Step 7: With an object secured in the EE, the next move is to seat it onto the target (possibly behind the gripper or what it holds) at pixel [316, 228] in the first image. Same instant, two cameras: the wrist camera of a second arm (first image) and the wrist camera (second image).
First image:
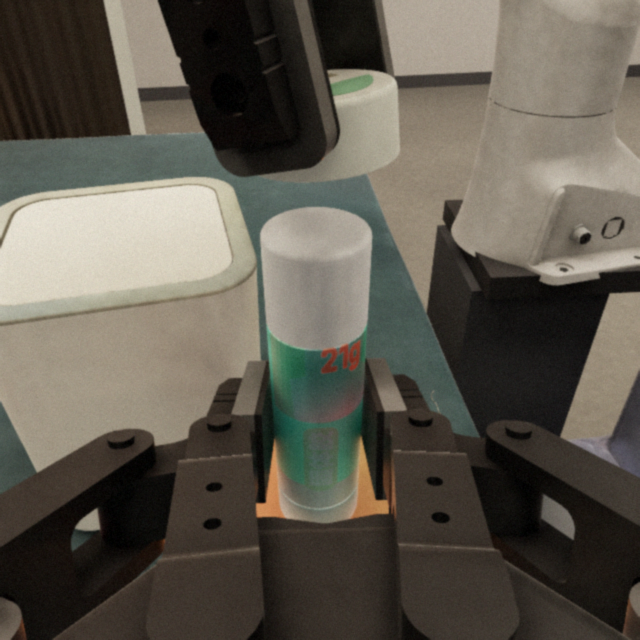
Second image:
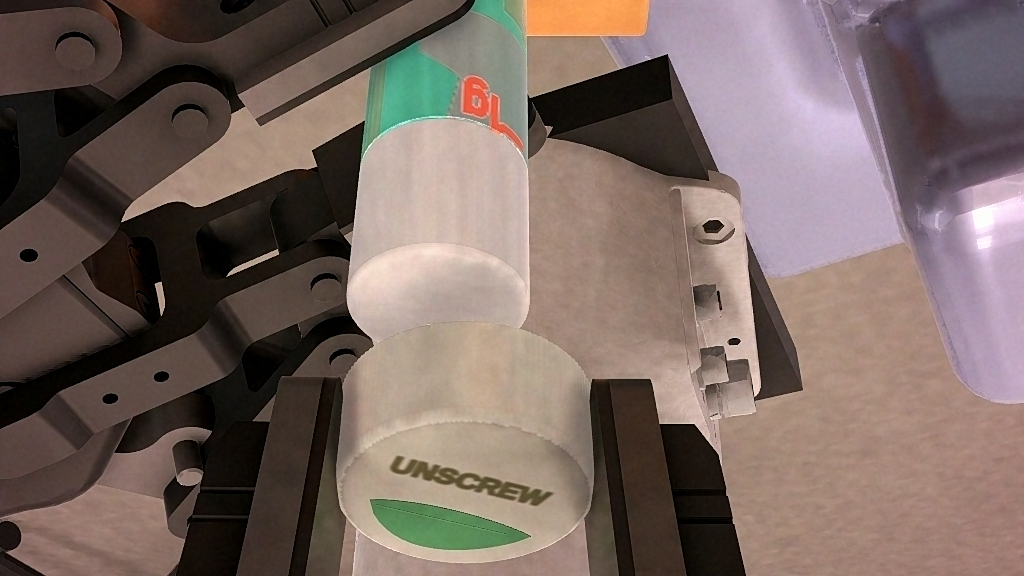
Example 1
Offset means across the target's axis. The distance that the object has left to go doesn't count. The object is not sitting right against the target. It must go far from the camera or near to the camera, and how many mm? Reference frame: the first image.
Near to the camera, by 4.0 mm.
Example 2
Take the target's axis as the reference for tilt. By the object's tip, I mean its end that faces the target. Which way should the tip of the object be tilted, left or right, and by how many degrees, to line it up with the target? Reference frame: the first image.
Left, 5 degrees
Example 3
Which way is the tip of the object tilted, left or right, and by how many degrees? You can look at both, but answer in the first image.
Right, 5 degrees
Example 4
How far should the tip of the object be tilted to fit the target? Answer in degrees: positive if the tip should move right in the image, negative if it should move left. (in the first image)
-5°
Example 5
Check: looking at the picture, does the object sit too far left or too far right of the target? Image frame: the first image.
Too far right
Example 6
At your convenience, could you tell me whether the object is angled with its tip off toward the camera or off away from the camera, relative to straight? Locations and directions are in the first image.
Toward
